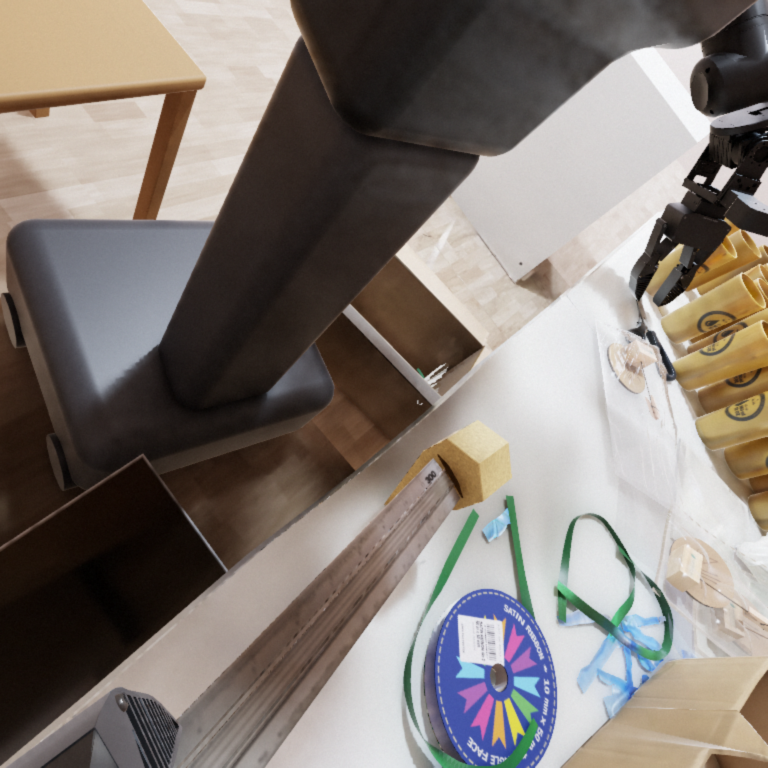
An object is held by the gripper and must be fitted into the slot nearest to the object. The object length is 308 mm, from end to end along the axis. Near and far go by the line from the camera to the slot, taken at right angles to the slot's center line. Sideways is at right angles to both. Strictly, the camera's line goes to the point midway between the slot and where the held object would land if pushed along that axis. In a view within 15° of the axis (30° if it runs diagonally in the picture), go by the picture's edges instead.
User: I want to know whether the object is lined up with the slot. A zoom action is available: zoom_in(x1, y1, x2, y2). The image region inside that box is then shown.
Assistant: zoom_in(330, 370, 530, 570)
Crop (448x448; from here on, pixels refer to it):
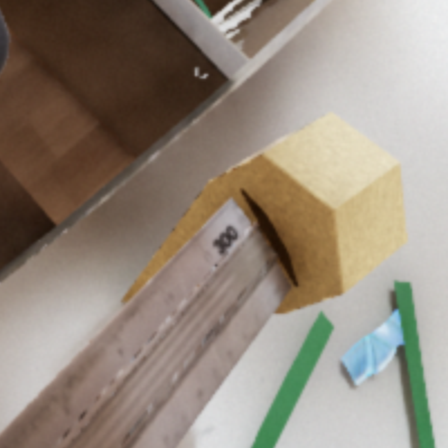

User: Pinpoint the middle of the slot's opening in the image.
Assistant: [272, 236]

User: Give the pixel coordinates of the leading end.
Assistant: [263, 241]

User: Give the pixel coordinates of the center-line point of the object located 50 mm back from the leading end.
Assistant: [195, 322]

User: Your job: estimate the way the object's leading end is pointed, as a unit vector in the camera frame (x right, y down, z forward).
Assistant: [0.46, -0.25, 0.85]

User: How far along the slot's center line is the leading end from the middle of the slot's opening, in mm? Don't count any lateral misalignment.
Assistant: 4.7 mm

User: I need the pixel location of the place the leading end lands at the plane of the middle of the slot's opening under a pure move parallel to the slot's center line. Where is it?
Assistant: [273, 234]

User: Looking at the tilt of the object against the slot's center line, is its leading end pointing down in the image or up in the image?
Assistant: Up

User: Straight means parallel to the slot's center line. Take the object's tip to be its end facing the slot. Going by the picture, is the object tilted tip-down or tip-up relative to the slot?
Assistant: tip-up

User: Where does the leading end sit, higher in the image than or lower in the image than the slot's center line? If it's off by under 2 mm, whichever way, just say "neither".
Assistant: neither

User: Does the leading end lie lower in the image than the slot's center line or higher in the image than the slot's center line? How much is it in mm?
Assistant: Higher, 0.2 mm

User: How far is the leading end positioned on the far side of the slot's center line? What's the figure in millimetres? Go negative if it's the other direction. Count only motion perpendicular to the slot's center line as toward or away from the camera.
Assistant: -0.5

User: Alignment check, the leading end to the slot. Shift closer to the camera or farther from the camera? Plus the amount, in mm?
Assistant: Farther, 0.5 mm

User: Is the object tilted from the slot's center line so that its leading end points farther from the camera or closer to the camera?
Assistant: Farther

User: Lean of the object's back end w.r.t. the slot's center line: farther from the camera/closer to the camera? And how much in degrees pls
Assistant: Closer, 14.6 degrees
